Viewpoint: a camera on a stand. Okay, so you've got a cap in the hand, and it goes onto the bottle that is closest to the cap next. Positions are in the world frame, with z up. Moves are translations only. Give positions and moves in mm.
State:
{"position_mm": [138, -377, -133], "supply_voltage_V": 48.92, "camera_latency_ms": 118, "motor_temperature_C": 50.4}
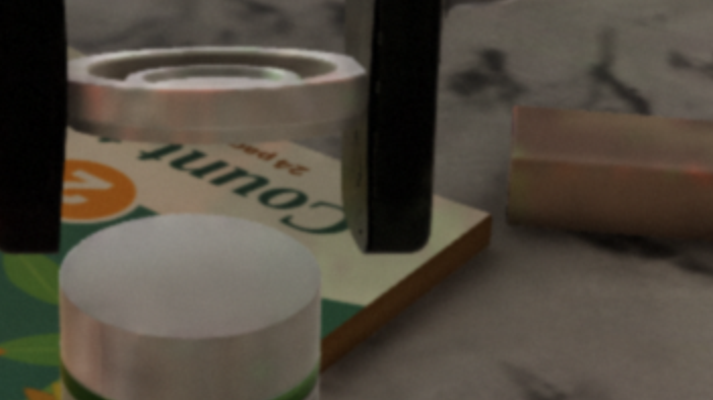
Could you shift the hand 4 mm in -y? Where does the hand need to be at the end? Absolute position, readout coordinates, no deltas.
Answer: [138, -381, -133]
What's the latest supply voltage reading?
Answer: 48.92 V
